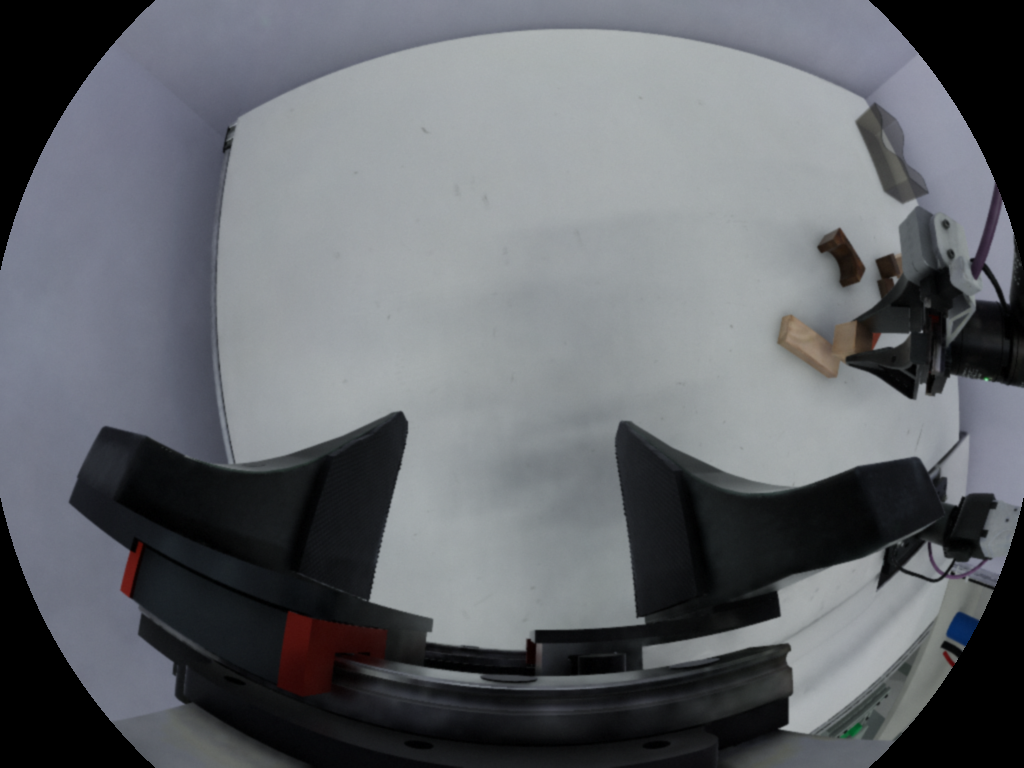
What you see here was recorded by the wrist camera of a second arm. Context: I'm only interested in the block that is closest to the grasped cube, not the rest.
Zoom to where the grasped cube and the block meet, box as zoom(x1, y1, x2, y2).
zoom(770, 300, 890, 420)
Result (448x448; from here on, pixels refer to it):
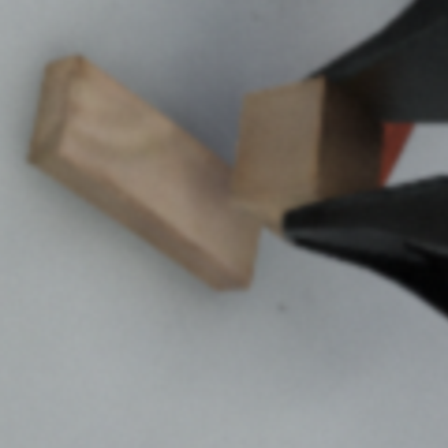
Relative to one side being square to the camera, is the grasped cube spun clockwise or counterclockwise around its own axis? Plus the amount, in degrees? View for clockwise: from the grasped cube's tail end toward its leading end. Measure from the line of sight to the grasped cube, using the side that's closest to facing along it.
Clockwise, 28°
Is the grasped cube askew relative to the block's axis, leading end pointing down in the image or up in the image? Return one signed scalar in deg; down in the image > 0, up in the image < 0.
0
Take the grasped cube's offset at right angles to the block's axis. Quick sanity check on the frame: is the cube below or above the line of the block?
Below
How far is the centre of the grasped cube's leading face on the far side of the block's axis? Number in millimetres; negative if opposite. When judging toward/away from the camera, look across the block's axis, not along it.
4.3
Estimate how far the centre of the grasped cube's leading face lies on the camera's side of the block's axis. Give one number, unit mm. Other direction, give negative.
-4.3
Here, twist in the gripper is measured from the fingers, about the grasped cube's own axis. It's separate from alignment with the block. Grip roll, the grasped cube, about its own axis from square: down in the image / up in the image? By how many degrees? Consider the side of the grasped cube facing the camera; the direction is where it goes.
Up, 2°
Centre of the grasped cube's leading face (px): (267, 170)
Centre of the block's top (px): (172, 175)
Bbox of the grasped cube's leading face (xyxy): [227, 93, 304, 247]
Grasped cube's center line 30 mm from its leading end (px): (350, 157)
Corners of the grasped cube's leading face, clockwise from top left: (241, 93), (304, 140), (290, 247), (227, 203)
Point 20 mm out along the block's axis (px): (222, 167)
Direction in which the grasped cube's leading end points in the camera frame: [0.01, 0.03, 1.00]
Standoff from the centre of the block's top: 33.0 mm
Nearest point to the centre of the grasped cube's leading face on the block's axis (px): (257, 161)
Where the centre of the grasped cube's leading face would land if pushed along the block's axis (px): (183, 184)
